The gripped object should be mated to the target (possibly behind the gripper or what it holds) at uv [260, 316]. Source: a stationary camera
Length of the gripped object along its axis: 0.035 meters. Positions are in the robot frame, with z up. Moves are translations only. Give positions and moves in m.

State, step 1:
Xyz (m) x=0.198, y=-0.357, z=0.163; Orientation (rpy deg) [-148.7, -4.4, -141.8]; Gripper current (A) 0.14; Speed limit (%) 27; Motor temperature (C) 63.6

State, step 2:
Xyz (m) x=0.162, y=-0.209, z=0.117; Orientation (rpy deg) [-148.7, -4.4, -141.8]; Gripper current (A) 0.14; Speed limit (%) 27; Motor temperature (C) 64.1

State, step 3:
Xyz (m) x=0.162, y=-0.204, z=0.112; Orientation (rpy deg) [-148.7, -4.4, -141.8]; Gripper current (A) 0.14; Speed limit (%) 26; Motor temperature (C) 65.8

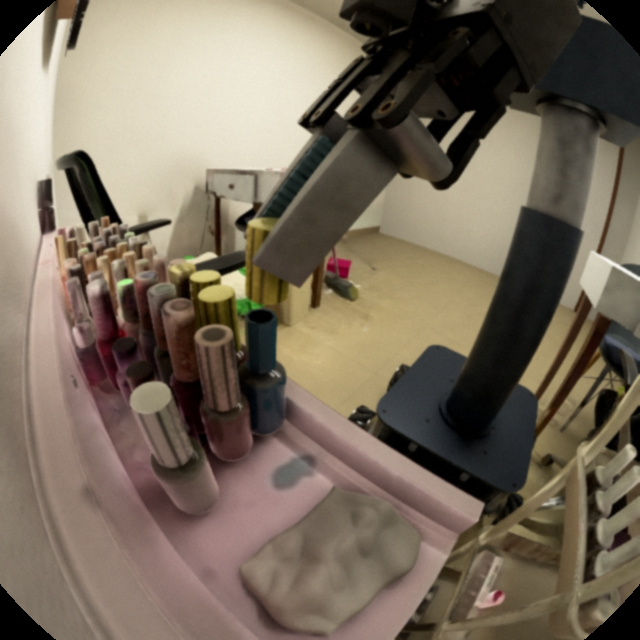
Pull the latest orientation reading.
[-148.7, -4.4, -141.8]

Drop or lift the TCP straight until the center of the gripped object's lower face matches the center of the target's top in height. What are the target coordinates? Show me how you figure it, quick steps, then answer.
Now at x=0.162, y=-0.204, z=0.112
Move by x=0.000, y=0.000, z=-0.011
x: 0.162 + 0.000 = 0.162
y: -0.204 + 0.000 = -0.204
z: 0.112 - 0.011 = 0.101
Answer: x=0.162, y=-0.204, z=0.101

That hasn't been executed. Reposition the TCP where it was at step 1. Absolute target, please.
x=0.198, y=-0.357, z=0.163
